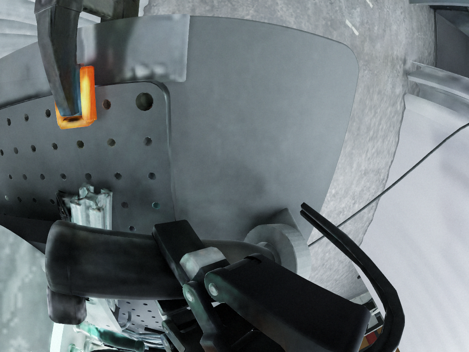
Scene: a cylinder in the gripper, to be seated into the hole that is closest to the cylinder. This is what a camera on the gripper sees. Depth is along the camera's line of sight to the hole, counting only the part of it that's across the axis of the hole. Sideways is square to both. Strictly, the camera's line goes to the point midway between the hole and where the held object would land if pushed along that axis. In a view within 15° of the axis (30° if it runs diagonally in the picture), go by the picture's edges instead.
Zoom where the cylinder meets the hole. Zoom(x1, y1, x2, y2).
zoom(120, 162, 310, 352)
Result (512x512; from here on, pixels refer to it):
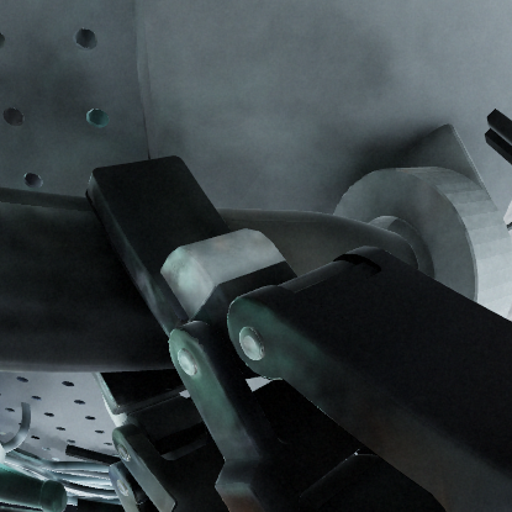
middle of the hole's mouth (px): (389, 274)
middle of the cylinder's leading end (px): (392, 272)
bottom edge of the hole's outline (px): (400, 331)
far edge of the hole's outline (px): (351, 281)
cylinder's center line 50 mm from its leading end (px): (247, 284)
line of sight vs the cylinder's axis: 46.0°
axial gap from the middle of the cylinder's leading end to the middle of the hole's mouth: 1.2 mm
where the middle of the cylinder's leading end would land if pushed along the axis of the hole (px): (395, 272)
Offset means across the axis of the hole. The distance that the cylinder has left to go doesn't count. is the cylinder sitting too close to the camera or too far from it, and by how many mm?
too close to the camera, 2.6 mm
